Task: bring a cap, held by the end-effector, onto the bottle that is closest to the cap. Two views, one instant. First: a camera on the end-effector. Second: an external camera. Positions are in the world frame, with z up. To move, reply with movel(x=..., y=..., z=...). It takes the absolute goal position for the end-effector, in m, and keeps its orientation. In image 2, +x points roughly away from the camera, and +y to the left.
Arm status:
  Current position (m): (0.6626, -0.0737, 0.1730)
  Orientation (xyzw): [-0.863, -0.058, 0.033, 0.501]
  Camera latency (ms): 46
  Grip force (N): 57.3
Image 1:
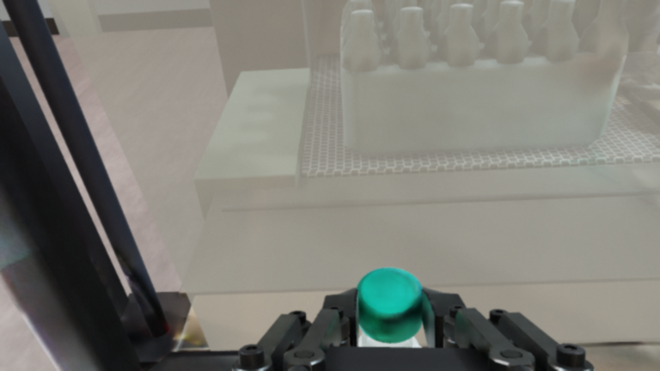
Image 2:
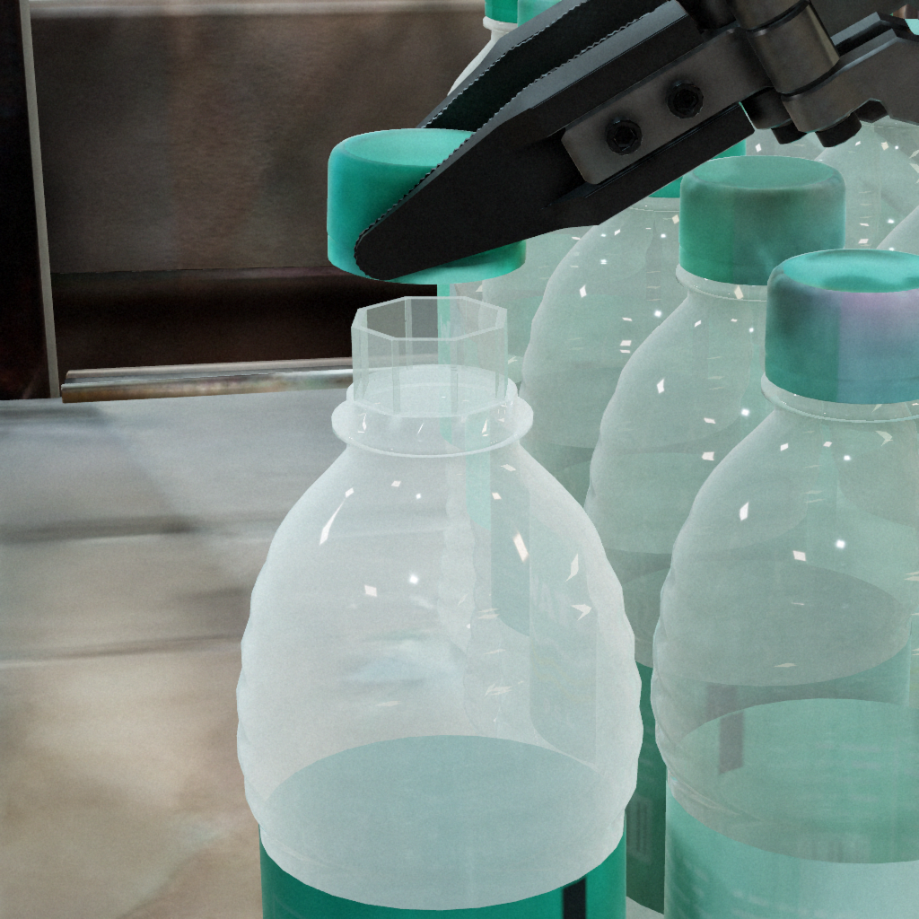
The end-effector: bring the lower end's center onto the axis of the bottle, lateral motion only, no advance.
movel(x=0.6618, y=-0.0741, z=0.1730)
